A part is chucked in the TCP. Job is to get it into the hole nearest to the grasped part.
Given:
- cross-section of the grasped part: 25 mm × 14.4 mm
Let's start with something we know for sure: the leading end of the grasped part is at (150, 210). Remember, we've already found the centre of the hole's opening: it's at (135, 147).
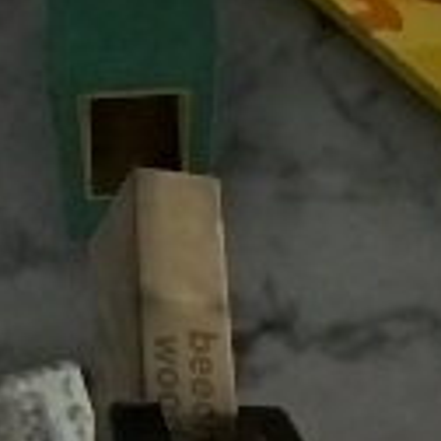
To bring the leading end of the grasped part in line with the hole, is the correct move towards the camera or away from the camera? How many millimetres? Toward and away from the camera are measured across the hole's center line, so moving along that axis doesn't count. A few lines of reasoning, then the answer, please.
Leading end at (150, 210), hole at (135, 147)
Gap along the axis ≈ 16.3 mm
Pushed straight in, it lands at (147, 132)
Its miss has a component of 14.7 px towards the camera
Scale that way ≈ 3.59 px/mm
Offset = 14.7 / 3.59 = 4.1 mm
Answer: 4.1 mm away
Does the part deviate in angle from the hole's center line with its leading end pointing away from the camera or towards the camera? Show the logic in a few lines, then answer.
If it were straight, the part would be seen about 55° from end-on
It's seen about 59° from end-on
Its back end leans 59 - 55 = 4° away from the camera, so its leading end points towards the camera
Answer: towards
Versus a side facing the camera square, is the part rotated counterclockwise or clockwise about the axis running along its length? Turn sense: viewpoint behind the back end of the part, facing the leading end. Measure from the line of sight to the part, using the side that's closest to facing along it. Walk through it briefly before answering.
Across its leading end, its midline runs from (109, 204) to (191, 215)
Square to the camera, that would run from (107, 212) to (194, 207)
So it's rolled about 20° clockwise
Answer: clockwise
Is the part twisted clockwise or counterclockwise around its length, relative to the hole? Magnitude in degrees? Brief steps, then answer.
Across its leading end, its midline runs from (109, 204) to (191, 215)
Matched to the hole, that would run from (107, 212) to (194, 207)
So it's rolled about 19° clockwise
Answer: 19° clockwise
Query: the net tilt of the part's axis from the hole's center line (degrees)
4
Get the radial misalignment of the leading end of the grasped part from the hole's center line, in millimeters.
4.7
